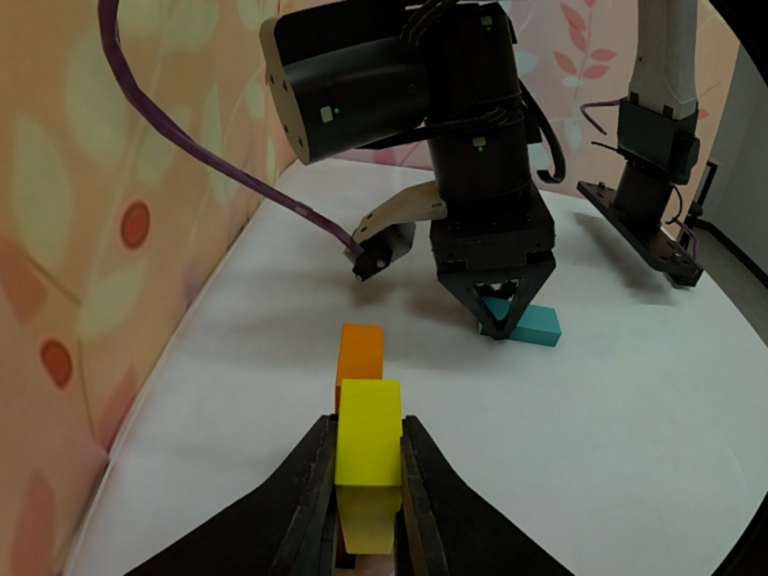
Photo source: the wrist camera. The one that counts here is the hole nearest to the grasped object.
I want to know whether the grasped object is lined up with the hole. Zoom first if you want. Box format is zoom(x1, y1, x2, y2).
zoom(230, 326, 480, 576)
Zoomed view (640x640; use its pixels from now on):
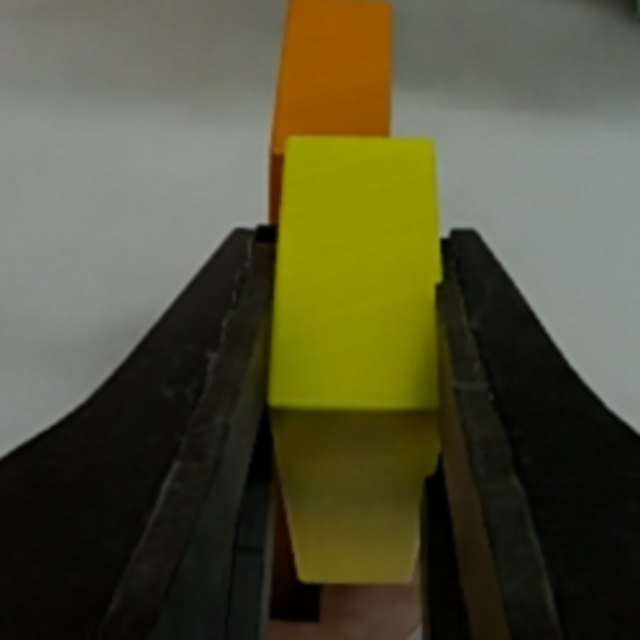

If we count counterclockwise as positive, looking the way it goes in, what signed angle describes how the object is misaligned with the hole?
1.8°

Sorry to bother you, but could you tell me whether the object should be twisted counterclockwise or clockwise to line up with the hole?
Clockwise

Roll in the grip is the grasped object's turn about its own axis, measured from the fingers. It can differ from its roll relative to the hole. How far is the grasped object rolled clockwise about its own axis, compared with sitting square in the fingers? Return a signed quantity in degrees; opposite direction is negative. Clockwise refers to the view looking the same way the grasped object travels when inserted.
-1.4

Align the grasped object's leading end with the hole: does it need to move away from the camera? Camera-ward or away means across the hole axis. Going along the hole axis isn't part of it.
no

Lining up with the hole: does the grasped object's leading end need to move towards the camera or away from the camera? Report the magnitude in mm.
towards, 2.0 mm

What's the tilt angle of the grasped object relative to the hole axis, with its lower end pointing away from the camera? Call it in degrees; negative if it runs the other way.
-0.5

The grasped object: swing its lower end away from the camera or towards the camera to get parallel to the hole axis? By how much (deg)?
away, 0.5°

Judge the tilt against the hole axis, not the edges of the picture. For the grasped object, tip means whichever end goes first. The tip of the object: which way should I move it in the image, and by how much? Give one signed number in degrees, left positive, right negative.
3.7°

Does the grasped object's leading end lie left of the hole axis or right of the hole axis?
right

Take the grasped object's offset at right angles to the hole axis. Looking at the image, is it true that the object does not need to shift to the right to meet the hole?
Yes

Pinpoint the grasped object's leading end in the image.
(355, 485)

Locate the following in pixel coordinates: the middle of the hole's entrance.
(275, 528)

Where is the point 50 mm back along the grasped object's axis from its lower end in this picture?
(357, 311)

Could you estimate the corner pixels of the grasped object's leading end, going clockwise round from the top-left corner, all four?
(304, 392), (406, 393), (411, 584), (298, 582)

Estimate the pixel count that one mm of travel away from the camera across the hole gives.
5.9

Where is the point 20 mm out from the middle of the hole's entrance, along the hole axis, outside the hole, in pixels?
(275, 488)

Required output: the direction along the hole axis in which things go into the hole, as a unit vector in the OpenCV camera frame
[-0.10, 0.79, 0.60]

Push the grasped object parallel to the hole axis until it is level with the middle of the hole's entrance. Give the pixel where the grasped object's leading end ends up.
(346, 524)

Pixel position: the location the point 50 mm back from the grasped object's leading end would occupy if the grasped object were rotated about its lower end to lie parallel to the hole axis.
(391, 318)

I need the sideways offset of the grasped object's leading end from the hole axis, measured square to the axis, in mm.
10.8 mm
